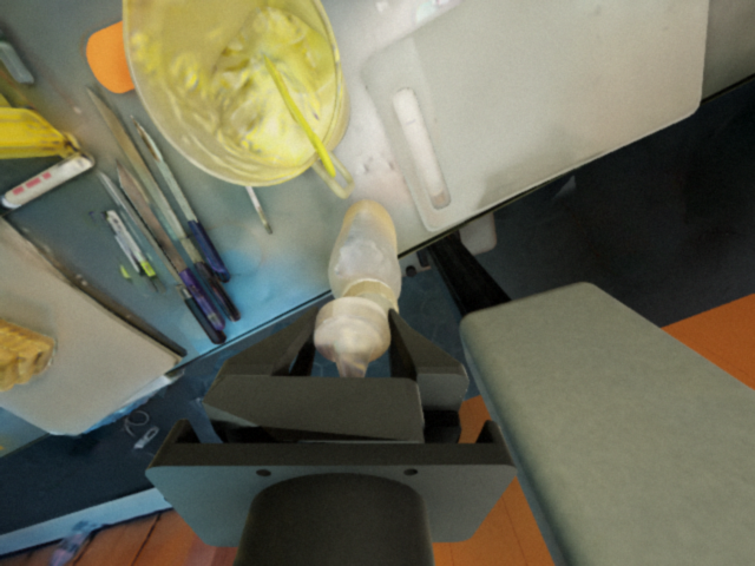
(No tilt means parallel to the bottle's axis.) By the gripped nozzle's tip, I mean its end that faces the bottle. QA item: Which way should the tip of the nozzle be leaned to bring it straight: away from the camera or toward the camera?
The tip should be leaned 10° away from the camera.
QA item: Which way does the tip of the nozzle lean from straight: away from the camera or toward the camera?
The tip leans 10° toward the camera.
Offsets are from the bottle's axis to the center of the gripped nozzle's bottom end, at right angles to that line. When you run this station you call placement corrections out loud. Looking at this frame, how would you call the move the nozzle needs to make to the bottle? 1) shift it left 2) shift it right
2
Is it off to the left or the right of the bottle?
left
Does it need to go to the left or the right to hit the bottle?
right
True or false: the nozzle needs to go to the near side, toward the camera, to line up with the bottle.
False
